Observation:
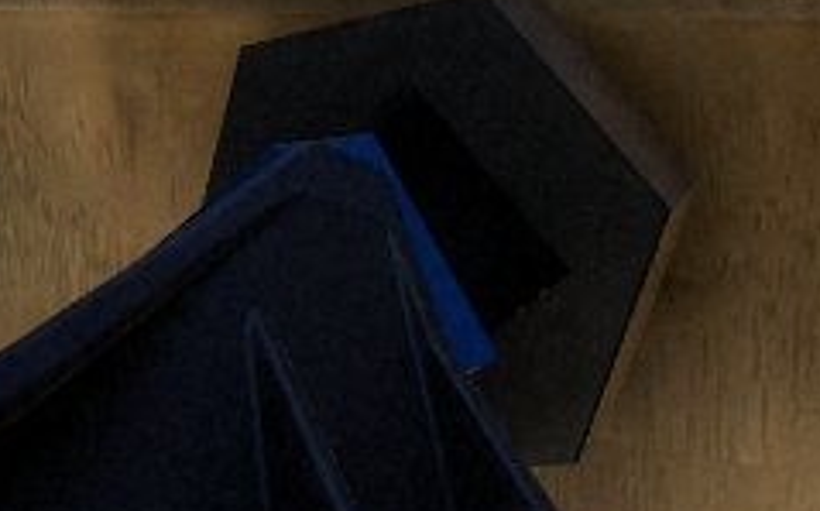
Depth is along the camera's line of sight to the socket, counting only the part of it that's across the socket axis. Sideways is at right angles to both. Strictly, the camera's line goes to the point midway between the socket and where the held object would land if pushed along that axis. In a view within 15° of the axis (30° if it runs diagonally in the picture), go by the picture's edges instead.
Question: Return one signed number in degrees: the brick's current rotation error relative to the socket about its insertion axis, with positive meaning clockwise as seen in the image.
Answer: 7
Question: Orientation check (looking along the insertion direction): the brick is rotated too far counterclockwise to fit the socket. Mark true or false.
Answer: False
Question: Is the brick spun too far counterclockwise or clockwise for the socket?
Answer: Clockwise
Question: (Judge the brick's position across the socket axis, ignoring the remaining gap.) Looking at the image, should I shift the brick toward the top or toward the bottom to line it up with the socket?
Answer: Shift it toward the top of the image.
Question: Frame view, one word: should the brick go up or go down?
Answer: up
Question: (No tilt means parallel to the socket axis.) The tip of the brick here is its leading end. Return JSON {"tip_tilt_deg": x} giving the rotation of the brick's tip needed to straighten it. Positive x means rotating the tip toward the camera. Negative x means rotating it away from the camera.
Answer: {"tip_tilt_deg": -8}
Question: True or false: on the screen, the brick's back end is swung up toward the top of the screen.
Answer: True
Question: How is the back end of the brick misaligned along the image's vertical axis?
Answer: Tilted up
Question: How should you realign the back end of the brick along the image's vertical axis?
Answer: Tilt it down
